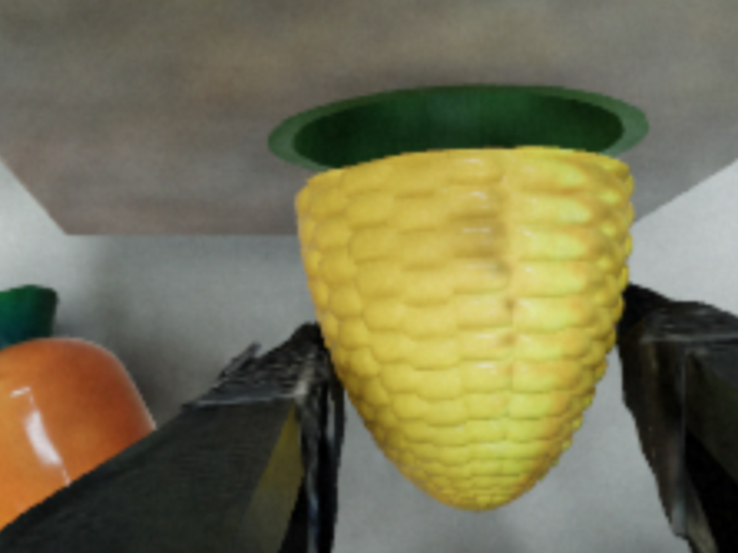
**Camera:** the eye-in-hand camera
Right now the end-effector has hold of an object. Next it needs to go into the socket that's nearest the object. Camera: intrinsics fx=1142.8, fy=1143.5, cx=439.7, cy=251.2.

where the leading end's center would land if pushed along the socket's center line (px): [461, 129]
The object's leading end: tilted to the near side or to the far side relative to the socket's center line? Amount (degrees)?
0 degrees
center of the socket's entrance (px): [458, 141]
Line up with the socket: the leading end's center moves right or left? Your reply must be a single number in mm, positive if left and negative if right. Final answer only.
0.5
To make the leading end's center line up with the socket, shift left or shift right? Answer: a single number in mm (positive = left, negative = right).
0.5
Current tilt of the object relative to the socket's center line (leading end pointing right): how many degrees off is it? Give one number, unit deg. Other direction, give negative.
-1
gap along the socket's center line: 7.3 mm
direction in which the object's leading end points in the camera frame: [-0.05, -0.98, 0.17]
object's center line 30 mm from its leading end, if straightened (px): [472, 438]
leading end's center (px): [463, 188]
